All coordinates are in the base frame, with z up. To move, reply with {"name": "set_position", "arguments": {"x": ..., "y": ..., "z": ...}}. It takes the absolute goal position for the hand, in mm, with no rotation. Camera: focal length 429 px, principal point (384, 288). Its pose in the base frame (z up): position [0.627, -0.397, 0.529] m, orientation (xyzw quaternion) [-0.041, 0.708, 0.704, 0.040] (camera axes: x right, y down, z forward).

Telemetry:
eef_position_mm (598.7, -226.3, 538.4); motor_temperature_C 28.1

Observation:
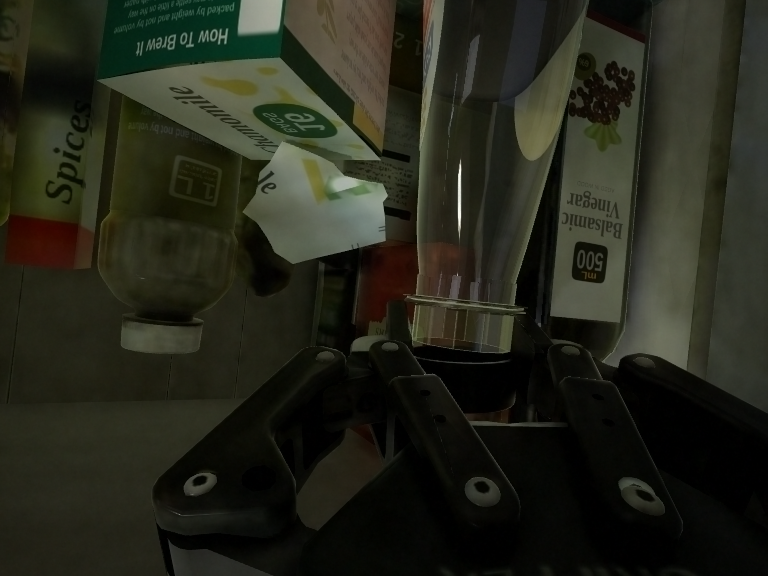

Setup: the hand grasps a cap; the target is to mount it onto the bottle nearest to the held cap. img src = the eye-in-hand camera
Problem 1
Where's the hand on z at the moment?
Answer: 538.4 mm
